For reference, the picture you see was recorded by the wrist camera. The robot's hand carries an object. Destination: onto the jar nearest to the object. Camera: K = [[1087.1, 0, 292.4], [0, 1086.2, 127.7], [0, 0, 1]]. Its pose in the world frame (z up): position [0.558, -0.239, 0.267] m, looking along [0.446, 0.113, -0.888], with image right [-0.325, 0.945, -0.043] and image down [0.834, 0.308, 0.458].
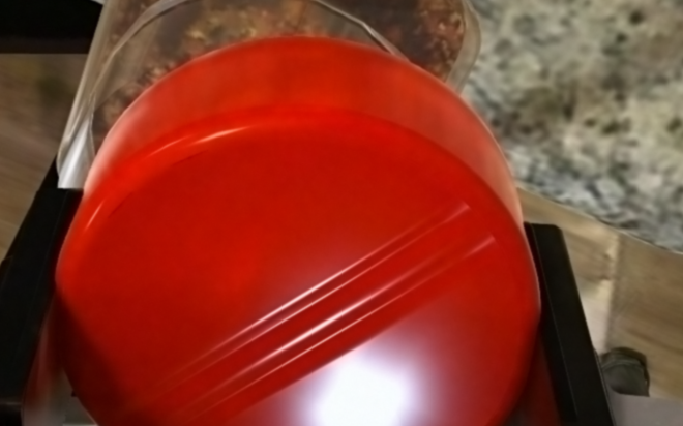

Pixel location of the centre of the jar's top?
[244, 227]
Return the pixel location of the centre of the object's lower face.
[299, 239]
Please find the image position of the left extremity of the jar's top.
[53, 206]
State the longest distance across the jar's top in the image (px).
381
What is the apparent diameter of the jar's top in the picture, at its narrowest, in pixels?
320
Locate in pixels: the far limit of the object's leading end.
[278, 413]
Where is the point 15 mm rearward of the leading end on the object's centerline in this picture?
[296, 302]
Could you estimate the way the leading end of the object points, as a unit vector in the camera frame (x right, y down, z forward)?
[0.03, -0.41, 0.91]
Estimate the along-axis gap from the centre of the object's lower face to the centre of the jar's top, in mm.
2.4
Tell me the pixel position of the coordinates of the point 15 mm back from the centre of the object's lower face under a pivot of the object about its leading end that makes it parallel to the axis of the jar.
[295, 308]
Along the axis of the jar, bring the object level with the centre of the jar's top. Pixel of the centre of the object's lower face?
[300, 229]
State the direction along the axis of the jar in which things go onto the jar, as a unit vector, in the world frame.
[0.00, 0.00, -1.00]
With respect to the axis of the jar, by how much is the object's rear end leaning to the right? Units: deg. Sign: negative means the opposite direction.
0
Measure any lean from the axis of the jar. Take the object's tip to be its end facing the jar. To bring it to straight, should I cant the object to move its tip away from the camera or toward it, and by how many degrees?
Tip toward the camera, 3°
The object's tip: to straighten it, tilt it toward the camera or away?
Toward, by 3°.
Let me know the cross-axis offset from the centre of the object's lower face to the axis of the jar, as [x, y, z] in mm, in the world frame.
[2.4, -7.1, 0.0]
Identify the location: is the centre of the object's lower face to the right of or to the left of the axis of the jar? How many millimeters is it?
7.5 mm right
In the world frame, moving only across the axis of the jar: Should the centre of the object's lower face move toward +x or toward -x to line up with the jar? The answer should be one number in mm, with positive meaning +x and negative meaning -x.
2.4
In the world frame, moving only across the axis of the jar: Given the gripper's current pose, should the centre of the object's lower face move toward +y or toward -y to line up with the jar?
-y
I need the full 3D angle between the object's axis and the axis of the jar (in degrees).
3
